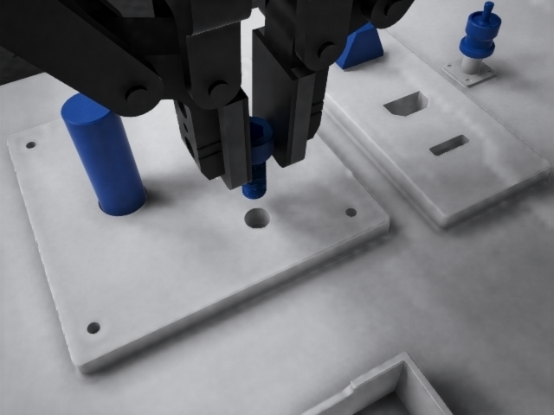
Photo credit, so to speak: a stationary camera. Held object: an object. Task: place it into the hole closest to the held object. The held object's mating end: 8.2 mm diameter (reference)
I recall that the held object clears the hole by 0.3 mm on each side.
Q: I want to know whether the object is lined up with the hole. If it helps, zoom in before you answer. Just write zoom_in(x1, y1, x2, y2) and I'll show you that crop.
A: zoom_in(180, 90, 320, 230)
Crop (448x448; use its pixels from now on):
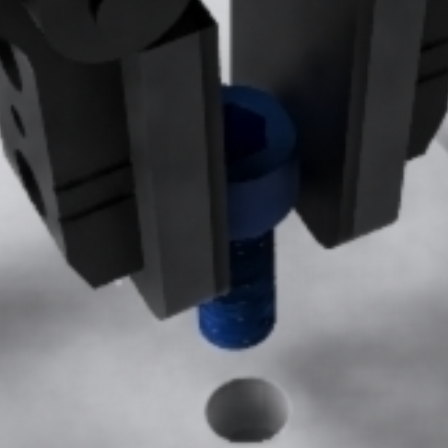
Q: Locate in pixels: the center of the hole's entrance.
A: (248, 409)
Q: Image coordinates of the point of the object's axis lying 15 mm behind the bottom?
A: (233, 226)
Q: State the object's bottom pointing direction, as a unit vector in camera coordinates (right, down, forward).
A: [-0.01, 0.59, 0.81]
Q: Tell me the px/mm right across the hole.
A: 9.3
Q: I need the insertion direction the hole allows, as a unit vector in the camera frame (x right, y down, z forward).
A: [0.03, 0.64, 0.77]
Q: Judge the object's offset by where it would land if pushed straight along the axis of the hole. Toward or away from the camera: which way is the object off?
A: Away from the camera
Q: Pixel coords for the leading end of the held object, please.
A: (237, 319)
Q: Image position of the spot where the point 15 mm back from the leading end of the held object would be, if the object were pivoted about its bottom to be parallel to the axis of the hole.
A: (227, 218)
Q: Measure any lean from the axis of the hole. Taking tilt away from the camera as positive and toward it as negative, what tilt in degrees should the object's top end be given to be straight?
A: +4°
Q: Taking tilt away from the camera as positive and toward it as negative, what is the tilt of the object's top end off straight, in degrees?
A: -4°
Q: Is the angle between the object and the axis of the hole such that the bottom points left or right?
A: left
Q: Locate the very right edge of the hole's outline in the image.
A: (289, 405)
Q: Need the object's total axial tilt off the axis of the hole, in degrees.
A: 5
